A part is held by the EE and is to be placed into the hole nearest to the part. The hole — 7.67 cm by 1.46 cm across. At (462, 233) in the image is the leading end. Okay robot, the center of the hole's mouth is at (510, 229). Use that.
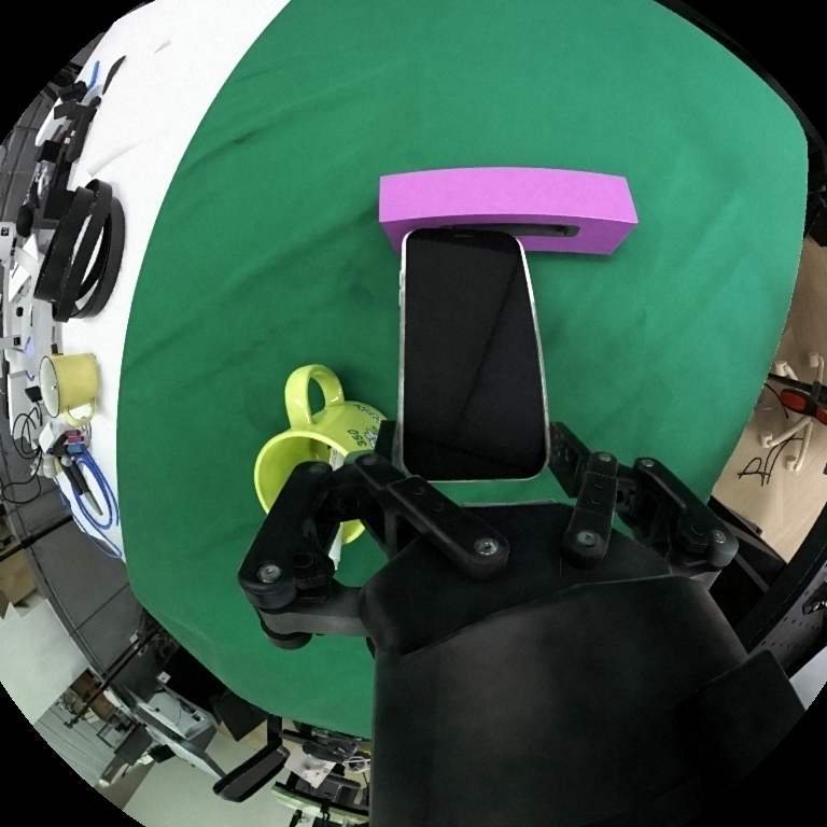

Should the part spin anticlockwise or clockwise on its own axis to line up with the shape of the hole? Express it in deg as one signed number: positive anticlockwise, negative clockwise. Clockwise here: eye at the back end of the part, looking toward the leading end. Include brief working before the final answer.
Across its leading end, its midline runs from (415, 232) to (507, 236)
Matched to the hole, that would run from (416, 237) to (508, 232)
So it's rolled about 9° clockwise
=> 9

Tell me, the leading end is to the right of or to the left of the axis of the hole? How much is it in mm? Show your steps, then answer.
Leading end at (462, 233), hole at (510, 229)
Gap along the axis ≈ 2.0 mm
Pushed straight in, it lands at (461, 231)
Its miss has a component of 48.4 px to the left
Scale that way ≈ 1.58 px/mm
Offset = 48.4 / 1.58 = 30.6 mm
=> Left, 30.6 mm

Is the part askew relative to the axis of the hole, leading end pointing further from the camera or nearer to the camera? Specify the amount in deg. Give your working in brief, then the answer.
If it were straight, the part would be seen about 61° from end-on
It's seen about 47° from end-on
Its back end leans 61 - 47 = 14° nearer to the camera, so its leading end points further from the camera
=> Further, 14 deg

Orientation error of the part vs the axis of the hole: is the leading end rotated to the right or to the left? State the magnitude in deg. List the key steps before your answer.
Leading end at (462, 233)
50 mm back along its center line: (467, 298)
If it were straight, that would be at (466, 307)
The difference has a component of 2.9 px to the right
At about 1.73 px/mm, that's 2.9 / 1.73 = 1.7 mm
Its back end leans asin(1.7 / 50) = 2° that way, so its leading end points to the left
=> Left, 2 deg
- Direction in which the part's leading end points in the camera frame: [0.01, -0.97, 0.23]
